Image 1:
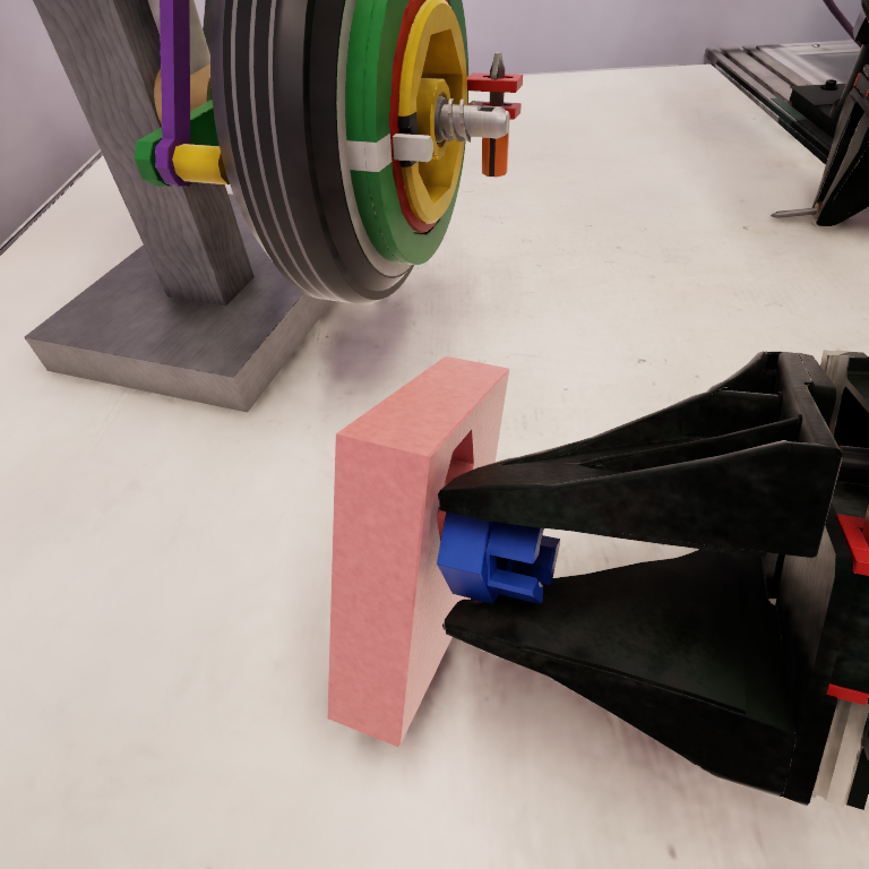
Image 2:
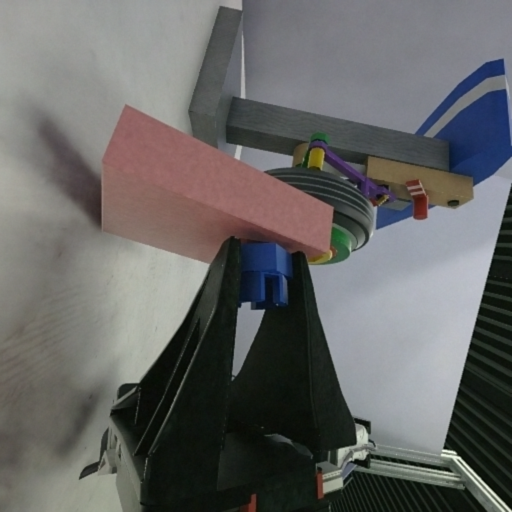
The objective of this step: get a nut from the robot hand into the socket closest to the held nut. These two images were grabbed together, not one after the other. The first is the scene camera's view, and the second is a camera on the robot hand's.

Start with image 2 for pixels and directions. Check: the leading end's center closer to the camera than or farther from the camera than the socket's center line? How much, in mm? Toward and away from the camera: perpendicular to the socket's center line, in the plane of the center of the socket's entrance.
closer, 14 mm
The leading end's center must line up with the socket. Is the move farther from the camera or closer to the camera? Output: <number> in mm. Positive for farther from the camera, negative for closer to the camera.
+14
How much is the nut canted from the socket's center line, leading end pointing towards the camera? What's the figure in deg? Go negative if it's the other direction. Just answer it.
-1.7
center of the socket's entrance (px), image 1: (456, 487)
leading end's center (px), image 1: (462, 532)
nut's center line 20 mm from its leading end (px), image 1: (532, 547)
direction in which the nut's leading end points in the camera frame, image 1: [-0.90, -0.12, 0.43]
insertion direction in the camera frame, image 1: [-0.93, -0.22, 0.28]
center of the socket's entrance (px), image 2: (258, 251)
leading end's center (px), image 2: (256, 254)
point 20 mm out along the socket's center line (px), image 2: (251, 288)
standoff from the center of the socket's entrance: 6 mm
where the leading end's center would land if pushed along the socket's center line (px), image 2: (258, 242)
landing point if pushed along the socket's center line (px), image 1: (441, 526)
